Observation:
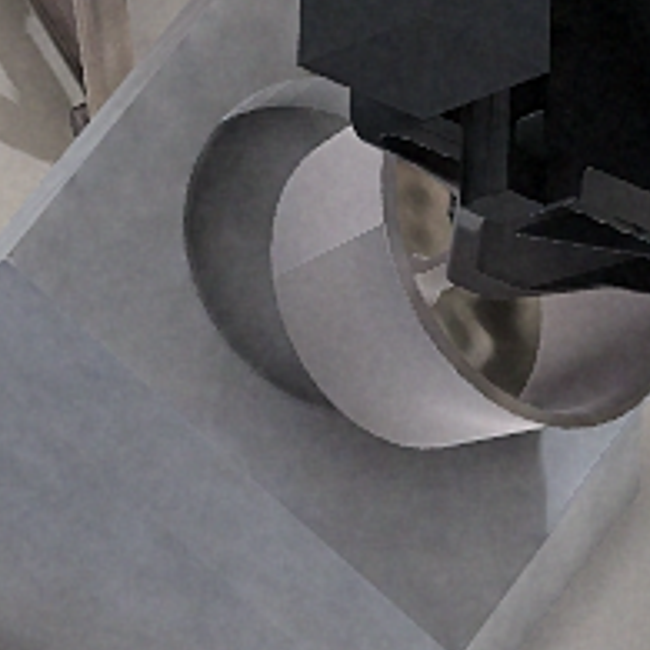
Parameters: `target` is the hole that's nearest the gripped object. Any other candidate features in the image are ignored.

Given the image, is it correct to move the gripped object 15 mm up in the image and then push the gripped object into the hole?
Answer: Not yet. Swing the gripped object's back end 16° left, pivoting on its leading end. Then make that move, and guide it straight in.
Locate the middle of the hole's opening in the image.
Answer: (347, 244)
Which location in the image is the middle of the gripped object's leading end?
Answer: (397, 289)
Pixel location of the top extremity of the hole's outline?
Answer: (346, 77)
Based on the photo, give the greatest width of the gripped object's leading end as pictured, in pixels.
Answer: 329 px
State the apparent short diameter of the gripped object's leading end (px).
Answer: 234 px
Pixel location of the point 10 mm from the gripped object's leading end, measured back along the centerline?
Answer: (436, 273)
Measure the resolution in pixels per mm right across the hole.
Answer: 5.3
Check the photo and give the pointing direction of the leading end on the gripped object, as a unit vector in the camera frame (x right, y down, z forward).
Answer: [-0.63, 0.27, 0.73]
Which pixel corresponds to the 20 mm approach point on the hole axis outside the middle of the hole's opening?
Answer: (394, 210)
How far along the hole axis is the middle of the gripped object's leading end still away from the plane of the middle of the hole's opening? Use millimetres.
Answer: 21 mm
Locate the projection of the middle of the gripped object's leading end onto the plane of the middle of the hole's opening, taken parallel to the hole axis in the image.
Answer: (348, 323)
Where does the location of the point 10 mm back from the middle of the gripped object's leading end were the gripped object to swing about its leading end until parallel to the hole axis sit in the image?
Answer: (422, 272)
